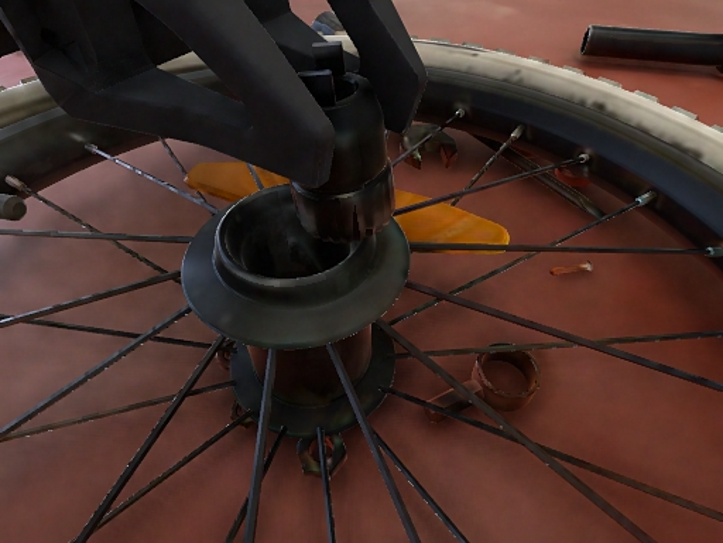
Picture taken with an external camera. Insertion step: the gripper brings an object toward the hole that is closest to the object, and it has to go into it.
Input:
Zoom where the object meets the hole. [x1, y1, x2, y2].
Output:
[130, 0, 540, 410]
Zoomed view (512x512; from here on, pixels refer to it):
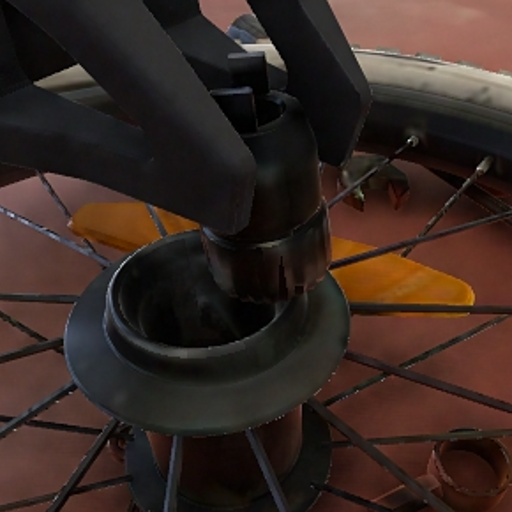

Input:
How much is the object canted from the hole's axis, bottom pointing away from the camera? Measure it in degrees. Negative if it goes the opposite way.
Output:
-1

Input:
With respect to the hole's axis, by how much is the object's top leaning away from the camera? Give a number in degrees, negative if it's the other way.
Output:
+1

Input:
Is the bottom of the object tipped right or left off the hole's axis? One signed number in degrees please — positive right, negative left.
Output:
+6

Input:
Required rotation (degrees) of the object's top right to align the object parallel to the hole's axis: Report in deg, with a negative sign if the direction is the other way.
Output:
+6

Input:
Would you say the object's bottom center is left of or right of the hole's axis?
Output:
Right

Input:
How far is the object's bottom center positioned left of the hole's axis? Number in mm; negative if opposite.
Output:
-13.5

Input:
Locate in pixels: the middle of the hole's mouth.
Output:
(204, 282)

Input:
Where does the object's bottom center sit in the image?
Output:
(272, 268)

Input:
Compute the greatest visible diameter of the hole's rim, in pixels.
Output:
175

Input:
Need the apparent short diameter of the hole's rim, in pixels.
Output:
113

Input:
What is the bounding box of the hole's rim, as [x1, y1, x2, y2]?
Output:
[116, 230, 291, 346]

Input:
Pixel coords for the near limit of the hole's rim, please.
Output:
(206, 346)

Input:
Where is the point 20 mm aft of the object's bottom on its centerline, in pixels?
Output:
(256, 175)

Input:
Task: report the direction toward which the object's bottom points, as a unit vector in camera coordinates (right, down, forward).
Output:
[0.11, 0.68, 0.72]

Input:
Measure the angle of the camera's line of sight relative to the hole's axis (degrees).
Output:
49

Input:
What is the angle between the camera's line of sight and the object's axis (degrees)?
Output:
51

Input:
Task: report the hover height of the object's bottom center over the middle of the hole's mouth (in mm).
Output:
2.9

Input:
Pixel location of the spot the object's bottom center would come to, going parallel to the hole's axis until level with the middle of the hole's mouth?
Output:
(272, 279)

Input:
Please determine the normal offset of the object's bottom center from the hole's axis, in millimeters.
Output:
13.5
